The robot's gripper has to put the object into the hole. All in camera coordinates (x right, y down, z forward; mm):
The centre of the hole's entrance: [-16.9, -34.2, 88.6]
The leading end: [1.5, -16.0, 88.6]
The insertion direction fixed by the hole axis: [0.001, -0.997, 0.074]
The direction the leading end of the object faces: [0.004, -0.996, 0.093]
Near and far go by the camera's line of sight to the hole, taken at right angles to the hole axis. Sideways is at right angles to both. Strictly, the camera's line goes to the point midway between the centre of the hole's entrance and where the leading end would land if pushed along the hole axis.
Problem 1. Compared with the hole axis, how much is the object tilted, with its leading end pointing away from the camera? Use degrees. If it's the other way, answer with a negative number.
1
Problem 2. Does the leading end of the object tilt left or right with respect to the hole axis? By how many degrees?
0°
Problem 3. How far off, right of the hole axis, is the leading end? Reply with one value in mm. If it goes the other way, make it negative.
18.5
